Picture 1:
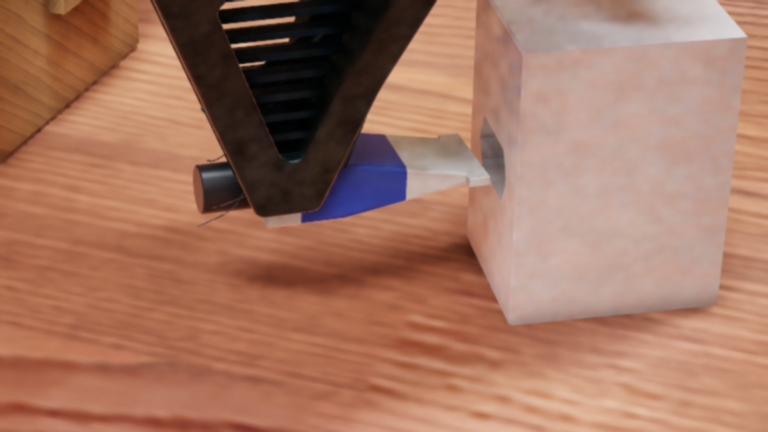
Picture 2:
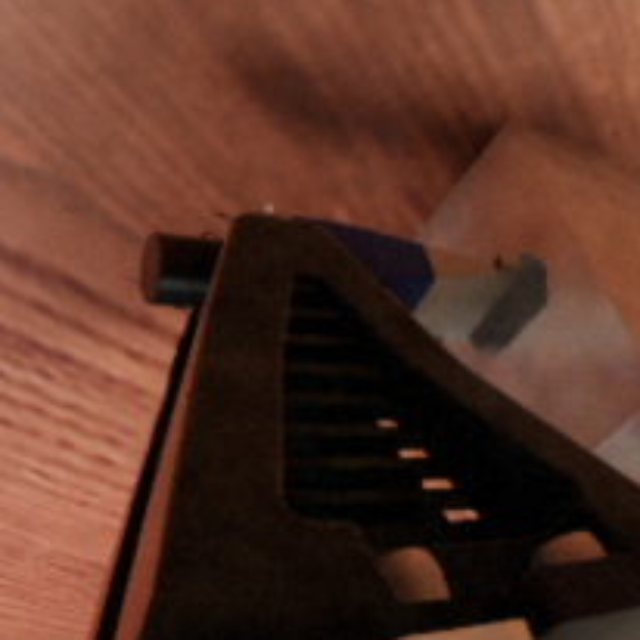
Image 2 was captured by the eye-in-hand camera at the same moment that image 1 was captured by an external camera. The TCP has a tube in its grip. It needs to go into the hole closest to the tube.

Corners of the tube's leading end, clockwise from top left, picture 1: (458, 132), (490, 176), (490, 185), (457, 141)
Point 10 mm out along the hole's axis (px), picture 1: (449, 161)
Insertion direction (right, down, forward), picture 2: [0.78, 0.21, 0.58]
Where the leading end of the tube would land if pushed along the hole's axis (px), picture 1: (492, 157)
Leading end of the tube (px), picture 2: (491, 301)
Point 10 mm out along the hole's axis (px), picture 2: (466, 298)
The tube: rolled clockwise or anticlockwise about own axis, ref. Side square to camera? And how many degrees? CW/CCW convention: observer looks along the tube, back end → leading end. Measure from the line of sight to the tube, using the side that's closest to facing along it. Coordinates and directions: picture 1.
Clockwise, 29°
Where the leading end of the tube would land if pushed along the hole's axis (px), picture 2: (508, 305)
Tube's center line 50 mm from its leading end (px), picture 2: (235, 277)
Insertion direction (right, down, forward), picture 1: [0.98, -0.09, 0.18]
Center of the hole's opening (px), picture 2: (506, 306)
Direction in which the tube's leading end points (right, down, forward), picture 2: [0.83, 0.13, 0.55]
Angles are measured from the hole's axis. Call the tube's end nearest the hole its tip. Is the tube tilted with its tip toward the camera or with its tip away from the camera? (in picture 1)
It's tilted 6° with its tip away from the camera.
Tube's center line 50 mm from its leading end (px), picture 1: (260, 182)
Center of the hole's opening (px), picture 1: (492, 157)
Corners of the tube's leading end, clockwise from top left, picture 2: (520, 256), (525, 266), (464, 343), (459, 333)
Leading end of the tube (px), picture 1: (474, 158)
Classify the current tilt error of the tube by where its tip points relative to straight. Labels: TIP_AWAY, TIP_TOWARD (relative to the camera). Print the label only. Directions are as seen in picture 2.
TIP_TOWARD
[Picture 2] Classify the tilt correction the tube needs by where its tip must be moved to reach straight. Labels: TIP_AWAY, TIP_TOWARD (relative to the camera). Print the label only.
TIP_AWAY
